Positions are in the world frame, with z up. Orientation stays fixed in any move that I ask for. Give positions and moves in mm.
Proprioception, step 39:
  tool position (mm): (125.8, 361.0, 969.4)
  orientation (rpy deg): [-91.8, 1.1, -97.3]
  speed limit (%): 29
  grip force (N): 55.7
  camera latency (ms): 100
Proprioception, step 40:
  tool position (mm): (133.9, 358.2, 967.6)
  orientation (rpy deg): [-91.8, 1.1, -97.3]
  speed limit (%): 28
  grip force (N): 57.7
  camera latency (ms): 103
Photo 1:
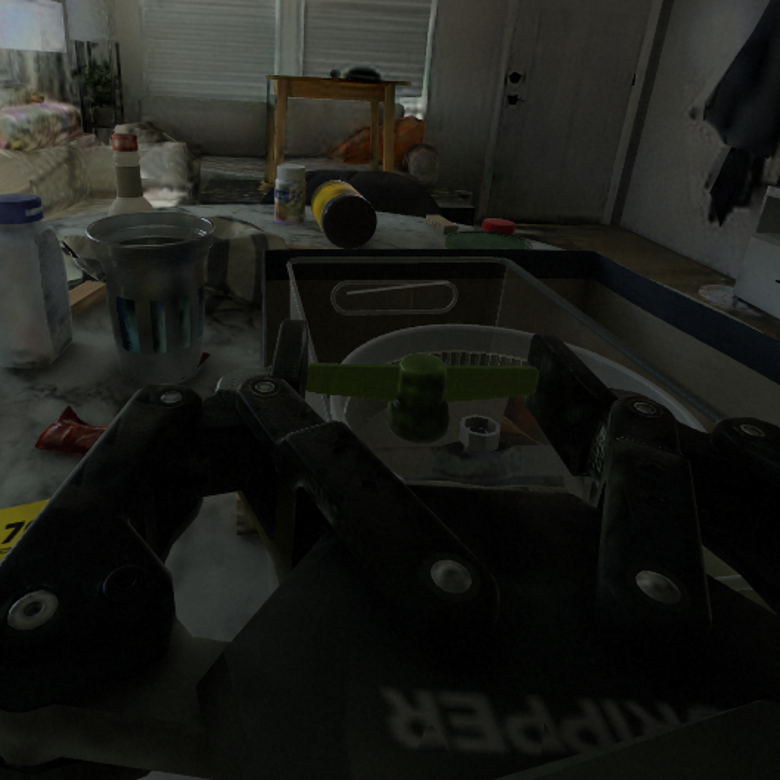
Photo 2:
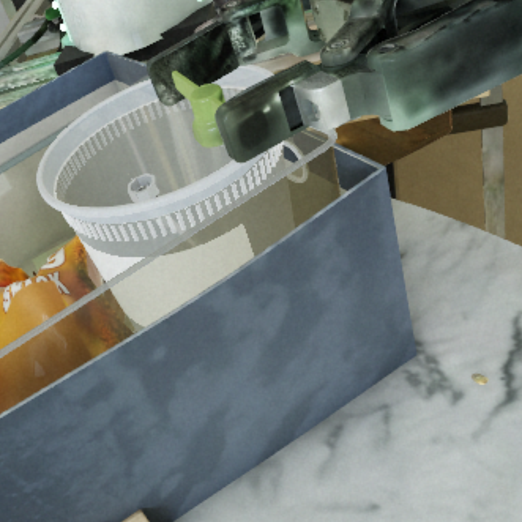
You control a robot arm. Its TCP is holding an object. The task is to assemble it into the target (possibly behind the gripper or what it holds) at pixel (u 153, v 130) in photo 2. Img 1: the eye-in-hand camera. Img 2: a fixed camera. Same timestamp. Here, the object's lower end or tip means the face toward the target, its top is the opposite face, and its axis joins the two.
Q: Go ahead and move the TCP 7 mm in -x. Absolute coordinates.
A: (126.9, 358.2, 967.6)
